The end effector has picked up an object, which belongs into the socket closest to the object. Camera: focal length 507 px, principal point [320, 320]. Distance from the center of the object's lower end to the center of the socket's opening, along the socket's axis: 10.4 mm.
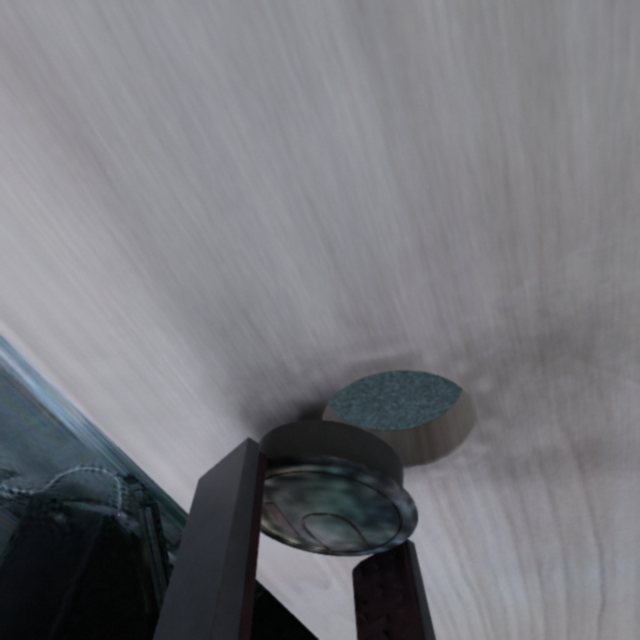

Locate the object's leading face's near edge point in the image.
[321, 419]
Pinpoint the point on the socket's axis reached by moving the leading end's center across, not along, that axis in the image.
[401, 454]
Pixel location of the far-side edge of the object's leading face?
[334, 505]
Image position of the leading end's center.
[328, 466]
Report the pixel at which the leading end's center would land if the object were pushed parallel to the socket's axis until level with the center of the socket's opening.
[328, 436]
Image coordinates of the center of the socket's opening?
[397, 425]
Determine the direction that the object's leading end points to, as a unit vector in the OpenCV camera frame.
[0.14, -0.65, 0.75]
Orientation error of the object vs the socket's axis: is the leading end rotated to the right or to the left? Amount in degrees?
right, 8°
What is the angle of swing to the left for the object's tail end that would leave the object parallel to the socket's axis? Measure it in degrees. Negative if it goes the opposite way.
-8
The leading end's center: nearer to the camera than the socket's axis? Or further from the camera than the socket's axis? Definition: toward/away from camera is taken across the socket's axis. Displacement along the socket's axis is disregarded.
further
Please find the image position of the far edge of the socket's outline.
[397, 469]
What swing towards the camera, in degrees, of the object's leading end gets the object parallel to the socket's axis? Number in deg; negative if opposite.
-1
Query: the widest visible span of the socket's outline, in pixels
154 px
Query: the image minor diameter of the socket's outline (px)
97 px
